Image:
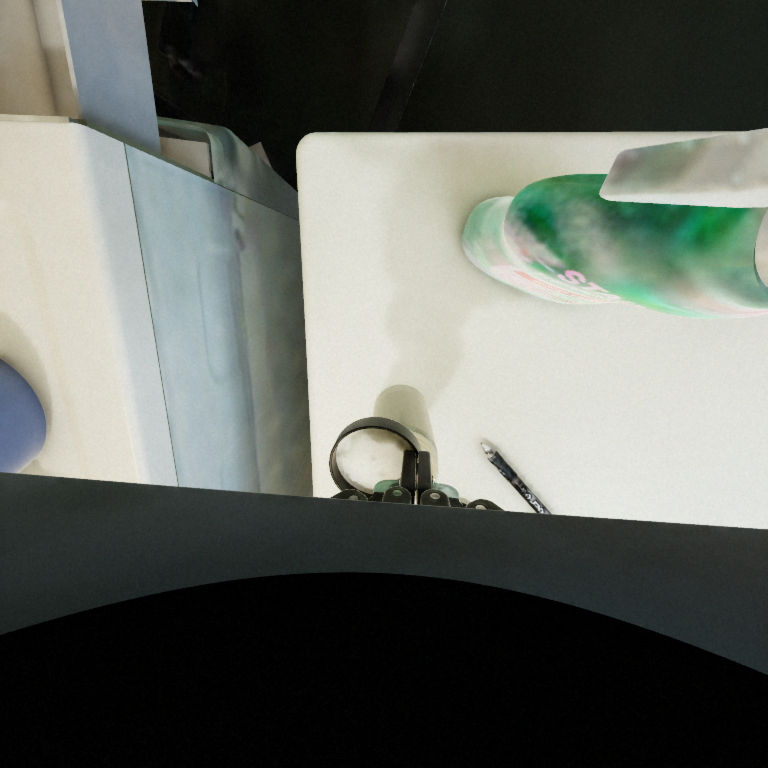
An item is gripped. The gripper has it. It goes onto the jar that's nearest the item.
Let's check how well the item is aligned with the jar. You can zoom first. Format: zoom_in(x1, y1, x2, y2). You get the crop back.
zoom_in(260, 360, 460, 560)
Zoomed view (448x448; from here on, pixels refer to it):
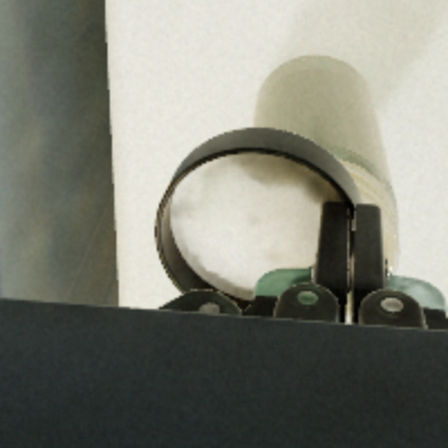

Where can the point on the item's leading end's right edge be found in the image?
(365, 222)

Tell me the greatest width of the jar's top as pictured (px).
161 px

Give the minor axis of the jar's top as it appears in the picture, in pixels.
138 px

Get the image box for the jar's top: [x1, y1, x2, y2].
[239, 183, 400, 322]

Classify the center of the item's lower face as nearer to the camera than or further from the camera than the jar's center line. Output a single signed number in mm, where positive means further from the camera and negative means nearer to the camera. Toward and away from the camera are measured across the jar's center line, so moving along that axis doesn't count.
-16.1

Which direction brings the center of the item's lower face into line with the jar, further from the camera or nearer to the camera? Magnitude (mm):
further, 16.1 mm

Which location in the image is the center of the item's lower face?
(264, 216)

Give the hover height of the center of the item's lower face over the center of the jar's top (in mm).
7.6 mm

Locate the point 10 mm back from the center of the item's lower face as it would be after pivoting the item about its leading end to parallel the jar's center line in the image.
(263, 236)

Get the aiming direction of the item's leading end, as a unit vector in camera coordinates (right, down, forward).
[0.11, -0.31, 0.94]

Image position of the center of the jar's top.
(319, 255)

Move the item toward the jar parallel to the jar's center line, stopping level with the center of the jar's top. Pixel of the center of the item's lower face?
(265, 201)

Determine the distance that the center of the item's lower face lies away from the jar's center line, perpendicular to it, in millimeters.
21.8 mm
